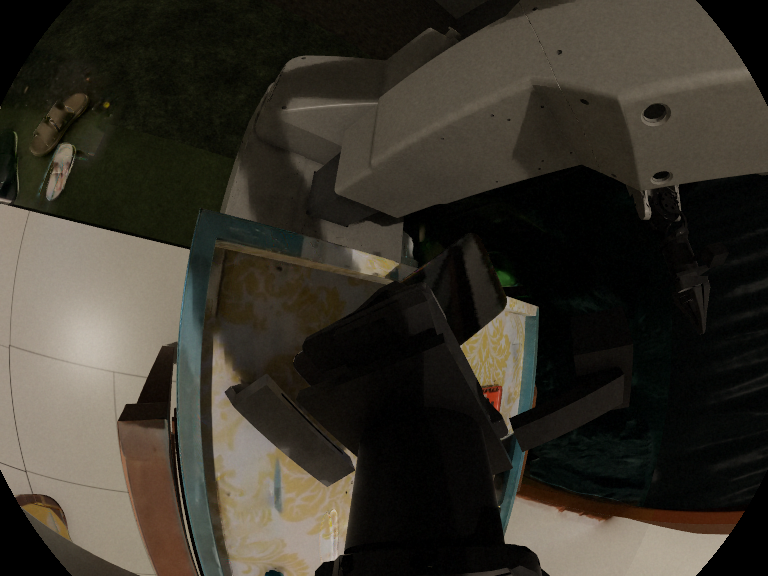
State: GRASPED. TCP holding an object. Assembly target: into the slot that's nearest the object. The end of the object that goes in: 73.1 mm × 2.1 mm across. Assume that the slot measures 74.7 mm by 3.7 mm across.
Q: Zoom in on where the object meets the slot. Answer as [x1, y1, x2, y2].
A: [230, 180, 620, 570]
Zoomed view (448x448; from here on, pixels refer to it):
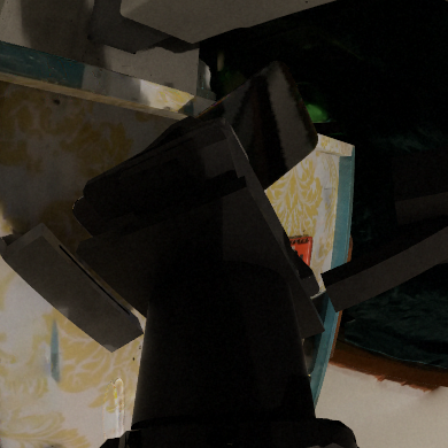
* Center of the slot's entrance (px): [96, 283]
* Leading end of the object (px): [102, 247]
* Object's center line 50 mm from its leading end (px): [166, 204]
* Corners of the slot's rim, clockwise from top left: [59, 243], [129, 312], [130, 316], [59, 246]
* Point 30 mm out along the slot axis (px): [134, 258]
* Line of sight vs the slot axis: 73°
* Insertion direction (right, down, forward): [-0.81, 0.56, -0.18]
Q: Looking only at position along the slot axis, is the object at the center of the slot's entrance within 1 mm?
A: No
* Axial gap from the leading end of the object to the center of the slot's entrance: 17 mm
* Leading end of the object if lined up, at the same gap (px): [117, 270]
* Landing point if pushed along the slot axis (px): [81, 261]
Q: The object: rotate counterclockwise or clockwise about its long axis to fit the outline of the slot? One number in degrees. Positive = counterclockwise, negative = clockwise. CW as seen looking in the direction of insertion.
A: 0
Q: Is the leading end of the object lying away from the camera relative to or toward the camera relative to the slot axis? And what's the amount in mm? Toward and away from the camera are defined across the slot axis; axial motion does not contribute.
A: Hard to tell from this view: probably between 1 mm toward and 11 mm away. A closer look or another angle would help.
